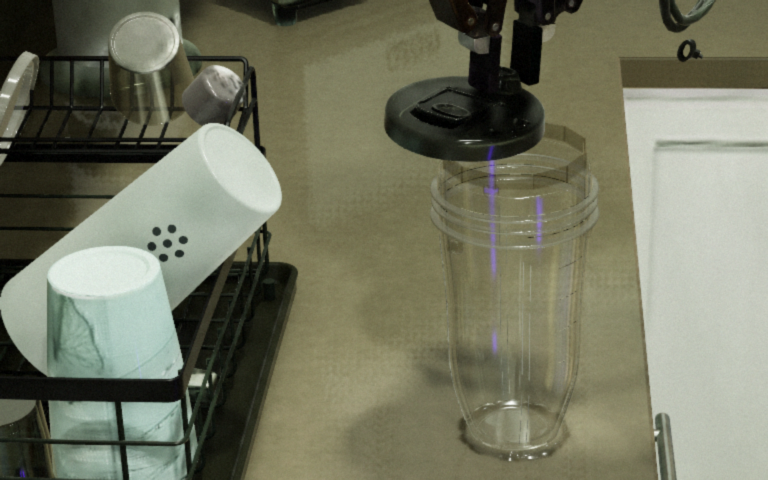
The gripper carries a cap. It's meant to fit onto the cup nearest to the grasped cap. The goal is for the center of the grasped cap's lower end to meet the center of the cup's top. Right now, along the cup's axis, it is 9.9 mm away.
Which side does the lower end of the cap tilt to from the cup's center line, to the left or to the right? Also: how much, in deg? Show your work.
Lower end at [464, 126]
20 mm back along its center line: [465, 96]
If it were straight, that would be at [463, 96]
The difference has a component of 1.6 px to the right
At about 1.66 px/mm, that's 1.6 / 1.66 = 1.0 mm
Its rear end leans asin(1.0 / 20) = 3° that way, so its lower end points to the left
=> left, 3°
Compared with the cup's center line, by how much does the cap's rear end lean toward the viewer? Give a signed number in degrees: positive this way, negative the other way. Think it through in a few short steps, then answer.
Lower end at [464, 126]
20 mm back along its center line: [465, 96]
If it were straight, that would be at [463, 96]
The difference has a component of 0.6 px toward the viewer
At about 0.6 px/mm, that's 0.6 / 0.6 = 1.0 mm
Its rear end leans asin(1.0 / 20) = 3° that way, so its lower end points away from the viewer
=> 3
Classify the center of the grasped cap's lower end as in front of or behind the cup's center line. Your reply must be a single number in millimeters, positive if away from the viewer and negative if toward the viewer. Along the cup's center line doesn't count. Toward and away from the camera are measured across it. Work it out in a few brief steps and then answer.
Lower end at [464, 126], cup at [514, 145]
Gap along the axis ≈ 9.9 mm
Pushed straight on, it lands at [464, 141]
Its miss has a component of 4.3 px away from the viewer
Scale that way ≈ 0.63 px/mm
Offset = 4.3 / 0.63 = 6.8 mm
=> 6.8
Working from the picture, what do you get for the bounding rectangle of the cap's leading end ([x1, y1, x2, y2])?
[384, 94, 544, 162]
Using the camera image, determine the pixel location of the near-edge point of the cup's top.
[515, 174]
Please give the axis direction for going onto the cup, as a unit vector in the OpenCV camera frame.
[0.03, 0.90, 0.43]
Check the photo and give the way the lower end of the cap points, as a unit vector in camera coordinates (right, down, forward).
[-0.01, 0.88, 0.48]
